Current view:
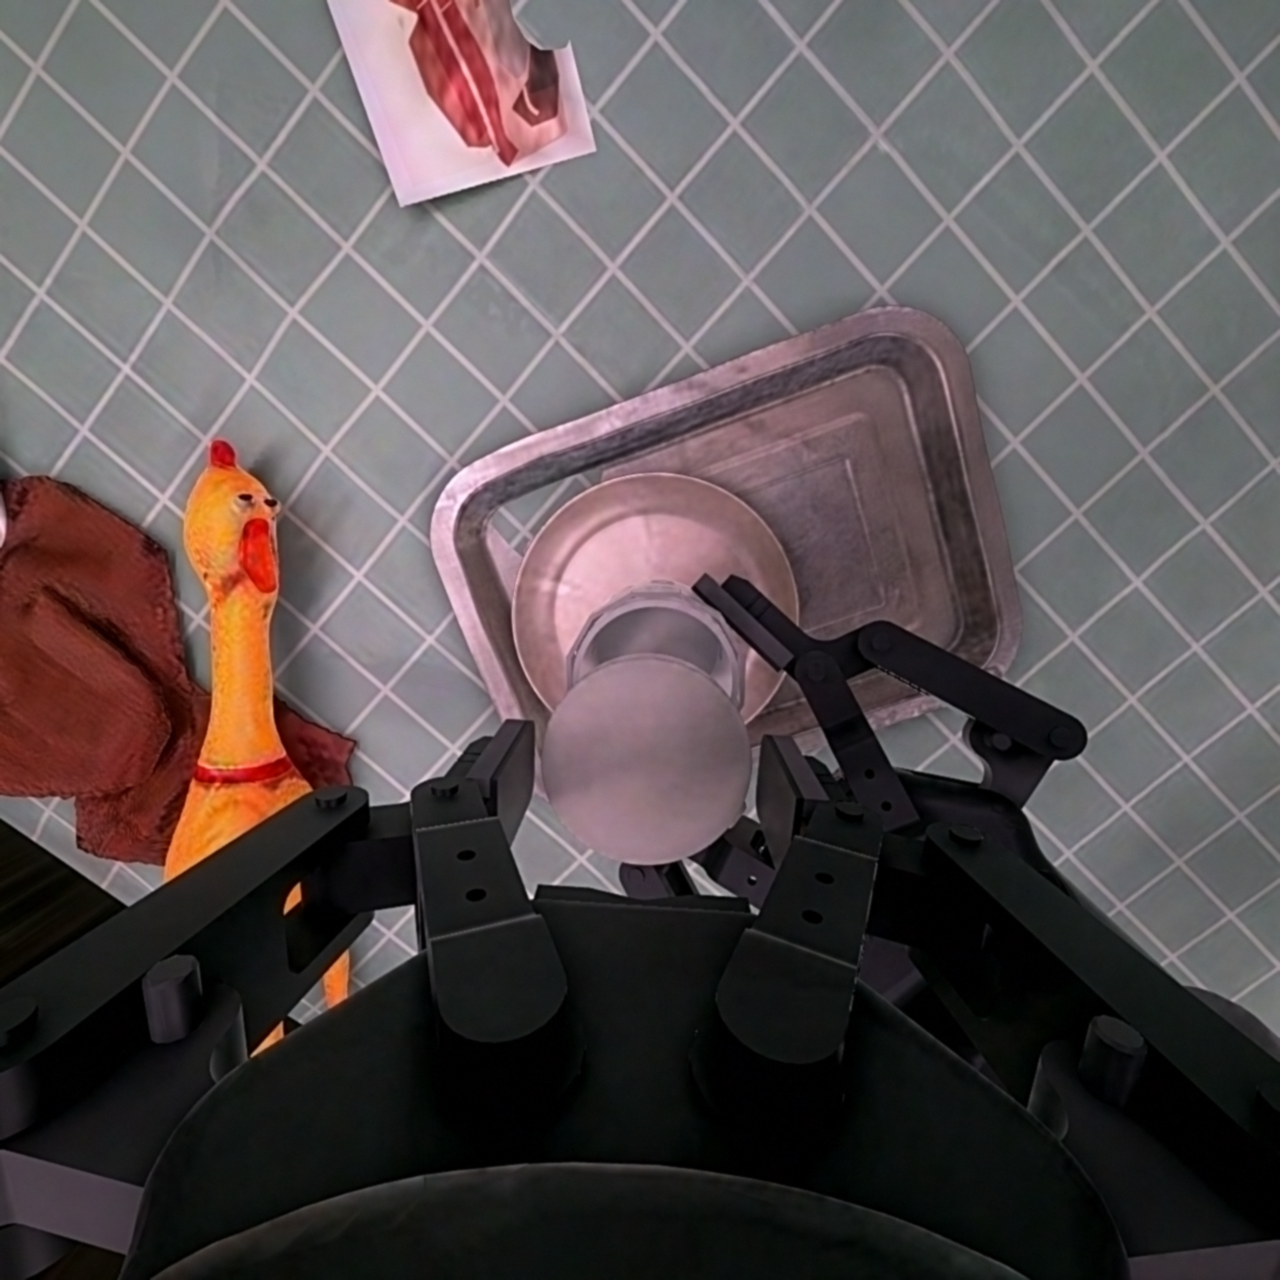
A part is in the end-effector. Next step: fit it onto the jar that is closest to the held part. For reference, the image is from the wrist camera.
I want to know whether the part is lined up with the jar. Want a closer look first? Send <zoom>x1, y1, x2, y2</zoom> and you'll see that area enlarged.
<zoom>330, 530, 840, 1040</zoom>
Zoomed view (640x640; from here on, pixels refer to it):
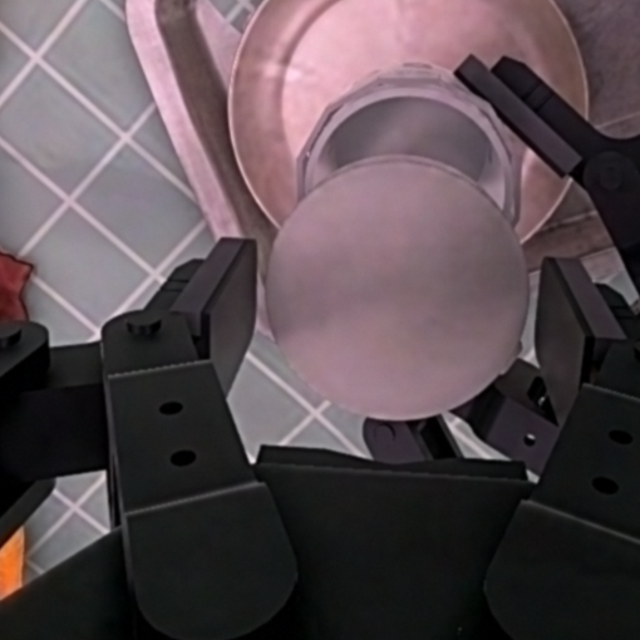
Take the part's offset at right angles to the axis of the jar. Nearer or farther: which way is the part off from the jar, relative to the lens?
Farther
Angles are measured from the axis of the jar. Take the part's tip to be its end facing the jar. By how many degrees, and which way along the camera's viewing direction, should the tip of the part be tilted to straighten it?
8° toward the camera
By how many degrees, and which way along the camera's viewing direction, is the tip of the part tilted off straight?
8° away from the camera
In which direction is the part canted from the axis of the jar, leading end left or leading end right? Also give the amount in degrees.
0 deg
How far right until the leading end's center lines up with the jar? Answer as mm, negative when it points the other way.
1
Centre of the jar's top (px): [408, 191]
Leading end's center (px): [405, 283]
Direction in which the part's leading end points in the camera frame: [0.03, -0.08, 1.00]
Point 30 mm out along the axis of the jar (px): [408, 239]
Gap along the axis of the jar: 7 mm
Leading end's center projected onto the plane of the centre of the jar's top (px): [405, 270]
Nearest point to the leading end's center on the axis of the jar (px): [408, 200]
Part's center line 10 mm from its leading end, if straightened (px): [405, 303]
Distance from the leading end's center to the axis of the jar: 18 mm
